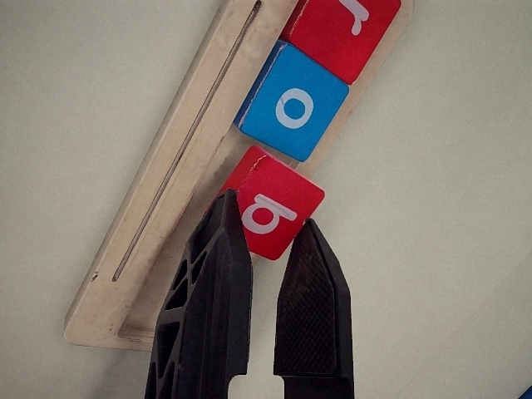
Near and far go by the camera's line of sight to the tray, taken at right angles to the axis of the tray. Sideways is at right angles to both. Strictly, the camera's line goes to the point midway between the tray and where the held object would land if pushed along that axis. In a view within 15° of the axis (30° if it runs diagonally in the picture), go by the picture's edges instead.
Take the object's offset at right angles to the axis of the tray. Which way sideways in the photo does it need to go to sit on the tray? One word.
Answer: left
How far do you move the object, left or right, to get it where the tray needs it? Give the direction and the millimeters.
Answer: 27.0 mm left
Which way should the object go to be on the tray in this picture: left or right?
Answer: left
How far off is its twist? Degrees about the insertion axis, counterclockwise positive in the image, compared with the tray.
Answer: -6
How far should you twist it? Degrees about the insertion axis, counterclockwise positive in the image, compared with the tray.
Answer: +6
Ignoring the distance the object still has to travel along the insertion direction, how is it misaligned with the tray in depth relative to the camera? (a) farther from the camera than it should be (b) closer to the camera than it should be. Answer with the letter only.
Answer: b
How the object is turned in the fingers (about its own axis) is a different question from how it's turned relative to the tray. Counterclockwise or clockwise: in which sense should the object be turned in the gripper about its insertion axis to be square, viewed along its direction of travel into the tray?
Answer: Counterclockwise
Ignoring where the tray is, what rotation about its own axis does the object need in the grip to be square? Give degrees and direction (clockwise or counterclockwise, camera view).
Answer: 6° counterclockwise
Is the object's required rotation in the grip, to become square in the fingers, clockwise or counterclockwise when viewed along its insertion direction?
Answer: Counterclockwise
